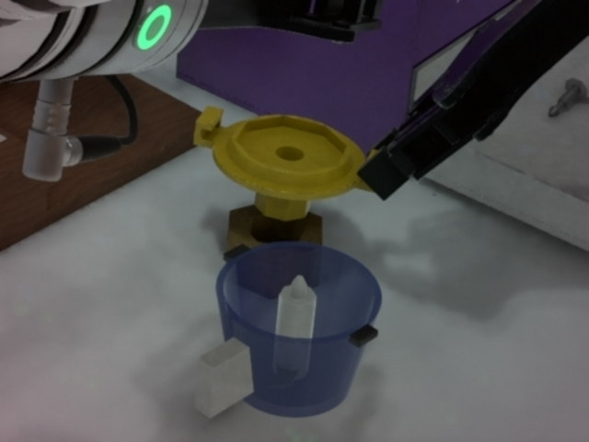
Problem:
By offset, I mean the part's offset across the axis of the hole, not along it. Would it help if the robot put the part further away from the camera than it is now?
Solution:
No
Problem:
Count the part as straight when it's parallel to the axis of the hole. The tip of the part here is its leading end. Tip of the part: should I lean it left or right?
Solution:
Right.
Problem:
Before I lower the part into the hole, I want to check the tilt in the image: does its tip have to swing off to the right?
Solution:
Yes
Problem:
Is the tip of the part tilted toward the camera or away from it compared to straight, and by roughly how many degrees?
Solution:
Toward the camera, 4°
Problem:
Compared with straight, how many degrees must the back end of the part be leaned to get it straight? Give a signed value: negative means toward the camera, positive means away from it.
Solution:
-4°
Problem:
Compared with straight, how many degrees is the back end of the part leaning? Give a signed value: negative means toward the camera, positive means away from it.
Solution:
+4°
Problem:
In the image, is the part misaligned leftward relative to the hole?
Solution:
No
